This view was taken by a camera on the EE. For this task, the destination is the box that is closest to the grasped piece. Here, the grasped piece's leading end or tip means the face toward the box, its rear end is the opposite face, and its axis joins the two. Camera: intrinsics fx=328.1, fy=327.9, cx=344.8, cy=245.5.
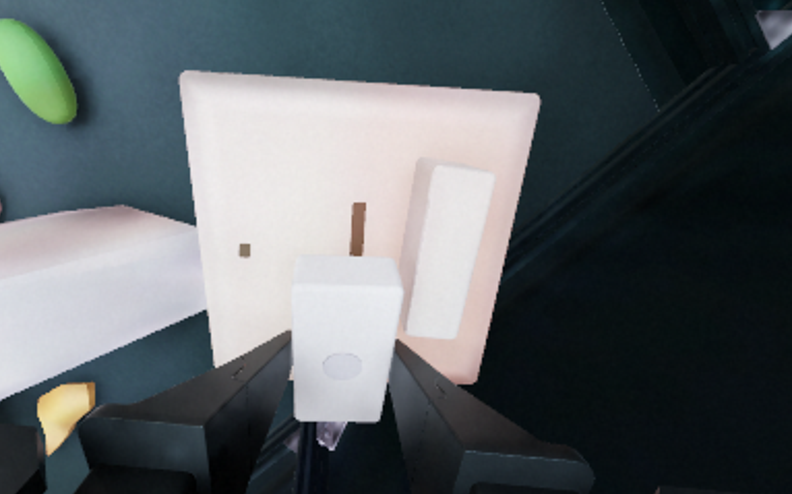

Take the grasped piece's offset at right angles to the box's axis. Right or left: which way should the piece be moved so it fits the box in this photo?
right
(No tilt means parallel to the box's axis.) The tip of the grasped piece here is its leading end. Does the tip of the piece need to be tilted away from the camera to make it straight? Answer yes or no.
yes
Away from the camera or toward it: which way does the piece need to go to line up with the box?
toward
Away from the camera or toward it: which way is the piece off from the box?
away
